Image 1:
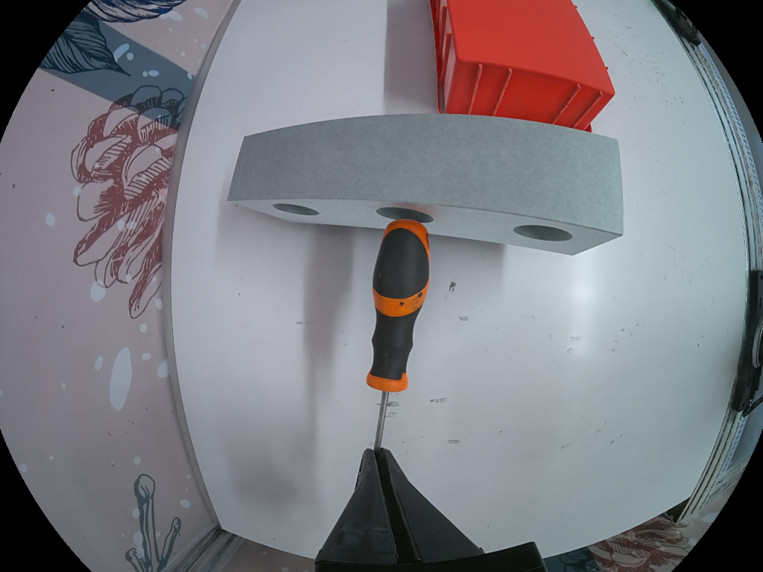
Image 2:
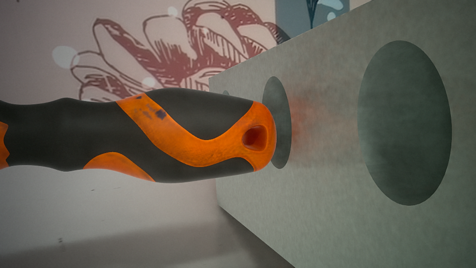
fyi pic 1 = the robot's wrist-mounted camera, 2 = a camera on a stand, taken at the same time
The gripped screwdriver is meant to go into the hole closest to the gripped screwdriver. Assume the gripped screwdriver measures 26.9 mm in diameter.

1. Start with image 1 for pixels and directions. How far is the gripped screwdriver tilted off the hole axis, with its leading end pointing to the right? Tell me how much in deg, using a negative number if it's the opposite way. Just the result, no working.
-1.4

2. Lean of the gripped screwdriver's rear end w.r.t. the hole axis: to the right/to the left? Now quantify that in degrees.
Right, 1.4°

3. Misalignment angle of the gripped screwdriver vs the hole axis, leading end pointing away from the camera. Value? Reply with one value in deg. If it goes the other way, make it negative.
5.1

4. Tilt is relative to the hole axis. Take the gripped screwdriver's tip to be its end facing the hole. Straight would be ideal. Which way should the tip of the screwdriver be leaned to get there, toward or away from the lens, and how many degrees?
Toward the lens, 5.1°

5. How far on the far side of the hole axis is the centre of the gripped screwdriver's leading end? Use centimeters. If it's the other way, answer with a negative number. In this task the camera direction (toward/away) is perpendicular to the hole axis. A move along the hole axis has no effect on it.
0.35

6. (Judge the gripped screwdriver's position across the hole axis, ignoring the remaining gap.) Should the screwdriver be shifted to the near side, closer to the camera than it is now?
Yes
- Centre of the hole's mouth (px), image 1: (404, 215)
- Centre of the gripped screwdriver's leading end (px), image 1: (408, 220)
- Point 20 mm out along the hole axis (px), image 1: (398, 257)
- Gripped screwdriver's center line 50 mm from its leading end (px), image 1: (394, 324)
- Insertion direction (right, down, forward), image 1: [0.16, -0.99, -0.04]
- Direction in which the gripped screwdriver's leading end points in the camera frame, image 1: [0.14, -0.99, 0.05]
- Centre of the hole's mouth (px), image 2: (275, 122)
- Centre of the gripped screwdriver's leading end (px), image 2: (272, 136)
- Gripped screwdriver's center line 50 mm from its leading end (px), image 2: (99, 136)
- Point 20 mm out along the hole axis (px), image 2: (210, 127)
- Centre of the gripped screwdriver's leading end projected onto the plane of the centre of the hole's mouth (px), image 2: (277, 136)
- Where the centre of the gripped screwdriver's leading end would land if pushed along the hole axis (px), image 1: (408, 217)
